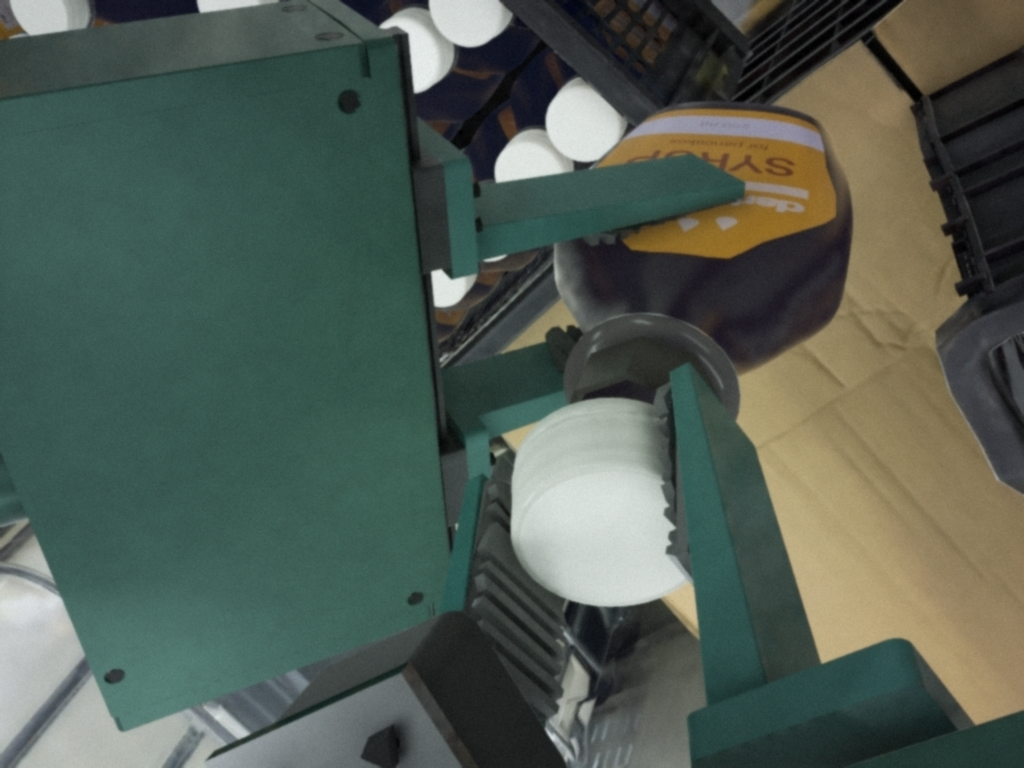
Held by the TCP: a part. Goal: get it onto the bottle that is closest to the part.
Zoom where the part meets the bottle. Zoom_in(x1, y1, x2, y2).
zoom_in(470, 230, 820, 580)
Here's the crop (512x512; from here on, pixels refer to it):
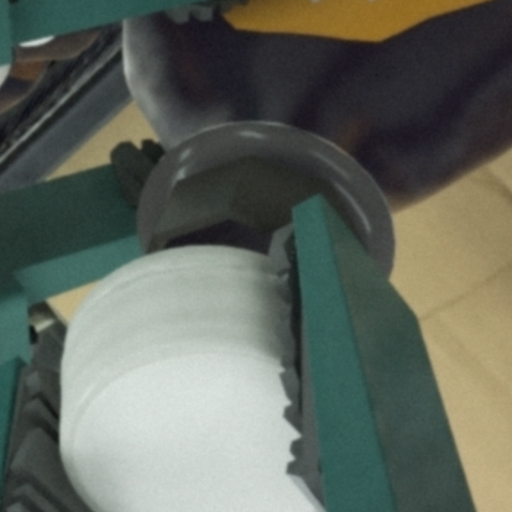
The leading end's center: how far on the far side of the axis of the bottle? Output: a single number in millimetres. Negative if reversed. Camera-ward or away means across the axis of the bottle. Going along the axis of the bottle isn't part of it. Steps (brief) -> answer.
Leading end at (203, 353), bottle at (239, 306)
Gap along the axis ≈ 12.2 mm
Pushed straight on, it lands at (224, 300)
Its miss has a component of 0.1 px to the near side
Scale that way ≈ 5.63 px/mm
Offset = 0.1 / 5.63 = 0.0 mm
Answer: 0.0
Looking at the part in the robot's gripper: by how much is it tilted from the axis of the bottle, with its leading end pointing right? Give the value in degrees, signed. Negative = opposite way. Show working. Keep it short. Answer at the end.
Leading end at (203, 353)
10 mm back along its center line: (205, 405)
If it were straight, that would be at (184, 401)
The difference has a component of 21.1 px right
At about 7.93 px/mm, that's 21.1 / 7.93 = 2.7 mm
Its back end leans asin(2.7 / 10) = 16° that way, so its leading end points left
Answer: -16
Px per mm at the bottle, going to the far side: 5.6
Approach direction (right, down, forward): [0.31, -0.54, 0.78]
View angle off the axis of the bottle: 38°
